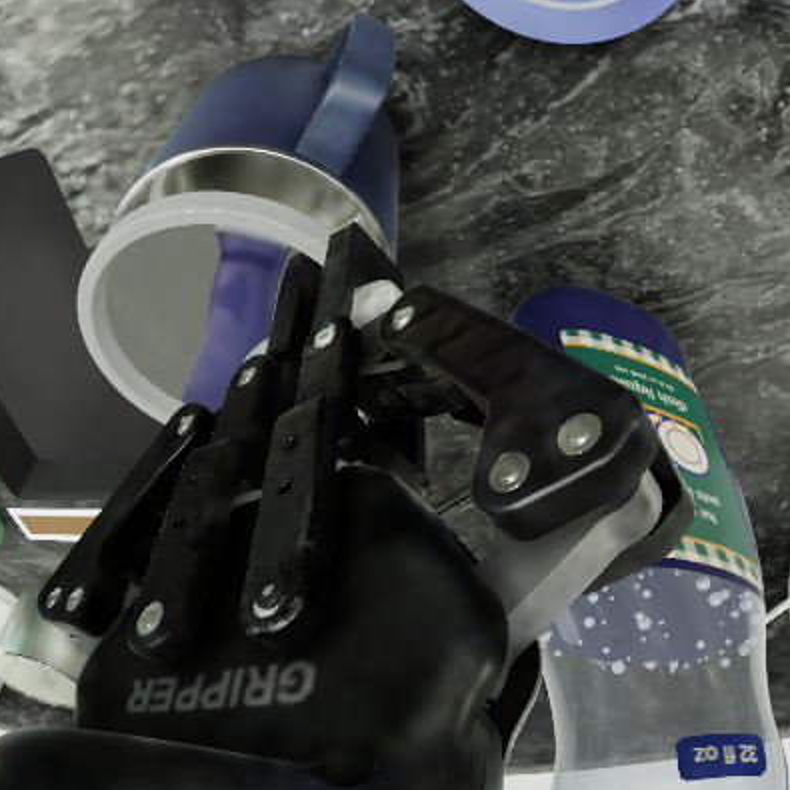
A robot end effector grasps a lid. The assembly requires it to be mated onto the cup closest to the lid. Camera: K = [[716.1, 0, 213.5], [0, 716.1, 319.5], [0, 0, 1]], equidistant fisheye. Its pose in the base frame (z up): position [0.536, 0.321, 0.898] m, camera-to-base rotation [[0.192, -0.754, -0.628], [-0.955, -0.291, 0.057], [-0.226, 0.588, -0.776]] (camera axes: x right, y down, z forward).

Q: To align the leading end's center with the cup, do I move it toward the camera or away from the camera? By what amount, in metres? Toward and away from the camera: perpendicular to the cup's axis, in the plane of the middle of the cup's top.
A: 0.0062 m toward
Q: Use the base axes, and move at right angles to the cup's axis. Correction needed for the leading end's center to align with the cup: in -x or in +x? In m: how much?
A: 0.0062 m +x
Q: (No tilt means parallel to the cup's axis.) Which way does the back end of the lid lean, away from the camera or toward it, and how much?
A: Away from the camera, 4.7 degrees.
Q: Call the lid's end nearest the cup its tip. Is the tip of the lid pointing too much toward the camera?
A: Yes
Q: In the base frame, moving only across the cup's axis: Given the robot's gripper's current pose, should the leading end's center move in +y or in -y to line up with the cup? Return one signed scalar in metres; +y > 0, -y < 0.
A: 0.0006
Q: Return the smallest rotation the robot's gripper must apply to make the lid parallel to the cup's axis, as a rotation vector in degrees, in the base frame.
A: [0, 5, 0]
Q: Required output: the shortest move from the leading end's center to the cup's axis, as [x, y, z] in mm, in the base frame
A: [6.2, 0.6, 0.0]
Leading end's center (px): (234, 327)
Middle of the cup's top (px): (245, 285)
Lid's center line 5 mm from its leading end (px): (230, 338)
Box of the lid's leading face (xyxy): [87, 190, 393, 431]
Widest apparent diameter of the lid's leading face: 314 px
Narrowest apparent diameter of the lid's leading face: 229 px
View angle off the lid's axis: 43.8°
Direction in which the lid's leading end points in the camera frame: [0.25, -0.65, 0.72]
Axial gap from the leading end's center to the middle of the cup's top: 0.0124 m
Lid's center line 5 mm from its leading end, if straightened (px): (230, 337)
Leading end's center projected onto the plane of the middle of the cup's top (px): (242, 302)
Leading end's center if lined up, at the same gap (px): (237, 309)
